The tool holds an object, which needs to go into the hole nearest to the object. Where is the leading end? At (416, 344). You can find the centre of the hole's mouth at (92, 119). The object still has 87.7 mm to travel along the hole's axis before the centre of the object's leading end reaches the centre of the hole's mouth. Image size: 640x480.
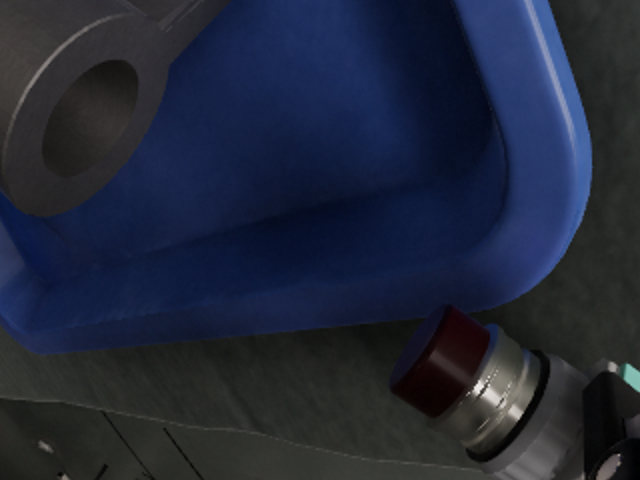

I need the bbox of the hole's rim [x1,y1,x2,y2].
[42, 59, 138, 177]
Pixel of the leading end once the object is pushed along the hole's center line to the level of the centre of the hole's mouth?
(97, 109)
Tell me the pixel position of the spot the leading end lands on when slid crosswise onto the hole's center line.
(409, 355)
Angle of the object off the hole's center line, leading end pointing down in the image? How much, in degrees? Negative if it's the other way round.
0
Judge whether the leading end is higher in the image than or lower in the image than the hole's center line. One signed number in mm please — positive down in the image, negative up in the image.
-2.5
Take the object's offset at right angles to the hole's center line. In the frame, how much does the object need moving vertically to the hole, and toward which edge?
2.5 mm, toward the bottom edge
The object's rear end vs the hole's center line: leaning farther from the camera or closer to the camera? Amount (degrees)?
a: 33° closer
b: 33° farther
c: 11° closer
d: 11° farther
d
